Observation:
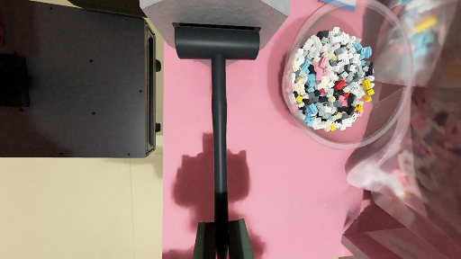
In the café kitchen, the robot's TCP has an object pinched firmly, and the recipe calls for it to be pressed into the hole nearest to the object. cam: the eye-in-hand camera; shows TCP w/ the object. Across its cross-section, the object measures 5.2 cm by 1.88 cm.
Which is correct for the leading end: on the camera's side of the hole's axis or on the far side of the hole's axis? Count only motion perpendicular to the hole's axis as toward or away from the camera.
camera's side
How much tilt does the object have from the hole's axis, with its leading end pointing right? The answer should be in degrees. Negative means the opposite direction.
0
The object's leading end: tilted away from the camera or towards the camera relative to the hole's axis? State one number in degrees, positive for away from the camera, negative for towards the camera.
-1
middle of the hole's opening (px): x=217, y=33
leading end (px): x=217, y=29
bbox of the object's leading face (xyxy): [175, 23, 257, 33]
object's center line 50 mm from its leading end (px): x=219, y=106
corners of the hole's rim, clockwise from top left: x=171, y=22, x=262, y=26, x=253, y=42, x=180, y=39
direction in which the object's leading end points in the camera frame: [-0.01, -0.99, -0.14]
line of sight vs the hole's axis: 65°
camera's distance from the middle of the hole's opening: 12.6 cm
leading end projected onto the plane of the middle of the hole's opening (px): x=217, y=28
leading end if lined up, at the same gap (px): x=217, y=34
